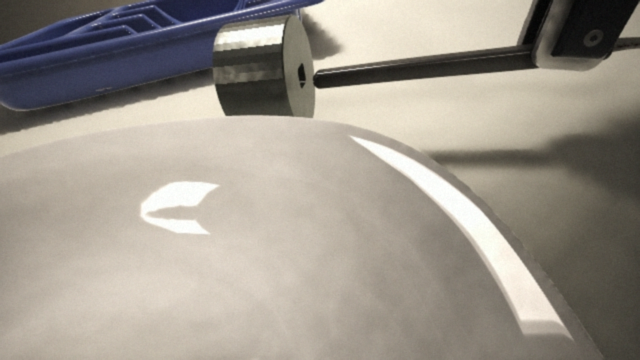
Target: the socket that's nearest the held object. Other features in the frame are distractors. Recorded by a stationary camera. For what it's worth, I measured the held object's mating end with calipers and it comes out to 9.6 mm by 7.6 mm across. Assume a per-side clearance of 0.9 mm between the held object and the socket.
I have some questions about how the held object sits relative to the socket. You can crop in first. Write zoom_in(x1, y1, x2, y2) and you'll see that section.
zoom_in(270, 30, 390, 150)
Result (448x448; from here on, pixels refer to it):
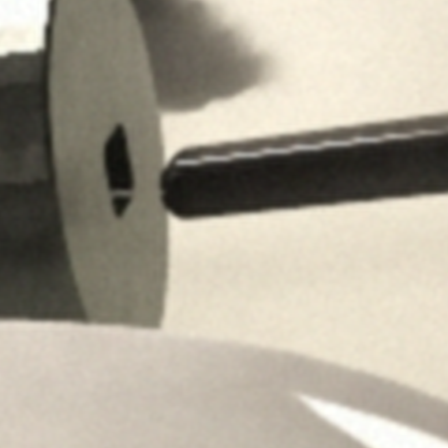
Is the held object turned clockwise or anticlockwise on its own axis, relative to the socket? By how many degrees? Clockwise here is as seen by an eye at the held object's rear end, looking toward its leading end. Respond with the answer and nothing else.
5.9 degrees clockwise
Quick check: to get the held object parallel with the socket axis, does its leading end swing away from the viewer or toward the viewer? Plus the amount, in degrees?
0.5 degrees away
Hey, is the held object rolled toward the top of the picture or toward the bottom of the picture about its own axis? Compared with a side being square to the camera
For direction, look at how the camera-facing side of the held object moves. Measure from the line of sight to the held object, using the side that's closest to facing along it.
Down
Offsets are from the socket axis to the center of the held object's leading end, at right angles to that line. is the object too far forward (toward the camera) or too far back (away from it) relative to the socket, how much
too far forward, 3.4 mm
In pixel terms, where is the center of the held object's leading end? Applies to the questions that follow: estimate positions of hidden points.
(164, 185)
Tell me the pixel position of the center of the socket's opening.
(119, 170)
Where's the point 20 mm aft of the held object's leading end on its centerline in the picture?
(327, 169)
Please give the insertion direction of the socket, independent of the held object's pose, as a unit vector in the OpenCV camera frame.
[-0.97, 0.01, 0.23]
